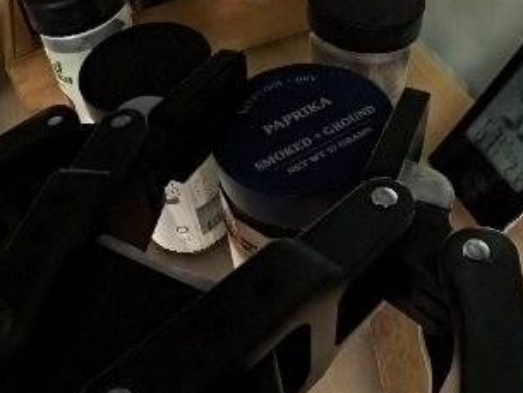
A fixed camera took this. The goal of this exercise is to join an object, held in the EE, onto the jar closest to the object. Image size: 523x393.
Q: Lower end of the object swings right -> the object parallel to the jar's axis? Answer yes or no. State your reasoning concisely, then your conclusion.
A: Lower end at (306, 153)
10 mm back along its center line: (303, 129)
If it were straight, that would be at (306, 130)
The difference has a component of 3.4 px left
At about 3.77 px/mm, that's 3.4 / 3.77 = 0.9 mm
Its top leans asin(0.9 / 10) = 5° that way, so its lower end points right
=> No

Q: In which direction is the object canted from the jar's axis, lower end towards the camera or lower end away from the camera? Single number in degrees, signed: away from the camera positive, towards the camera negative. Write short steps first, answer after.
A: If it were straight, the object would be seen about 39° from end-on
It's seen about 41° from end-on
Its top leans 41 - 39 = 2° away from the camera, so its lower end points towards the camera
=> -2

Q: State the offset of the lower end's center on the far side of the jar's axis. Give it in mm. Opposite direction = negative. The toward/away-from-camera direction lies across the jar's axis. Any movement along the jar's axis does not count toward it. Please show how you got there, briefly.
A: Lower end at (306, 153), jar at (295, 173)
Gap along the axis ≈ 5.8 mm
Pushed straight on, it lands at (305, 166)
Its miss has a component of 7.6 px away from the camera
Scale that way ≈ 2.78 px/mm
Offset = 7.6 / 2.78 = 2.7 mm
=> 2.7

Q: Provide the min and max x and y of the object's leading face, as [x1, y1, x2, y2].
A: [218, 94, 395, 229]

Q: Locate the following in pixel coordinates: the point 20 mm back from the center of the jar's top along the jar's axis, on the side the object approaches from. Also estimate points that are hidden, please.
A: (295, 127)

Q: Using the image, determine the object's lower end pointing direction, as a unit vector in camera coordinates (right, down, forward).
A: [0.09, 0.63, 0.77]
